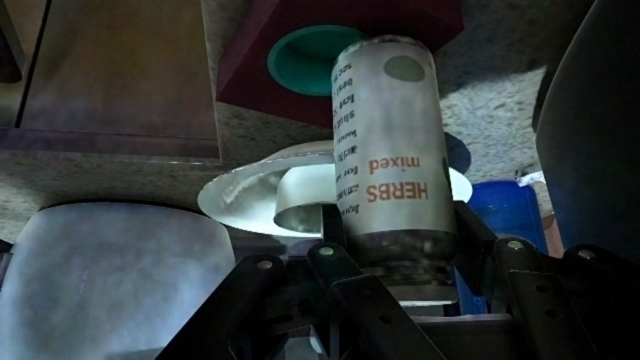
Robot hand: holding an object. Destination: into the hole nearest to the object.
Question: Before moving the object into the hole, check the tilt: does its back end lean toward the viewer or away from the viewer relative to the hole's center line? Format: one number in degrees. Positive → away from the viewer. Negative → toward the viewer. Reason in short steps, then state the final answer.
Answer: If it were straight, the object would be seen about 55° from end-on
It's seen about 55° from end-on
Its back end leans 55 - 55 = 0°
Final answer: 0
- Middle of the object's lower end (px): (381, 64)
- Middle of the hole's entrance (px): (324, 65)
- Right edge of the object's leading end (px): (429, 59)
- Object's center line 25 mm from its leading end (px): (385, 112)
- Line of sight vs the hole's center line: 54 deg
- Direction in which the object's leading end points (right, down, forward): [-0.02, -0.94, 0.34]
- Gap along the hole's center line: 2.1 mm
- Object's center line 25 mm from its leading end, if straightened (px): (385, 112)
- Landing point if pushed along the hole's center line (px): (380, 60)
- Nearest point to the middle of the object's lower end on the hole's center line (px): (325, 68)
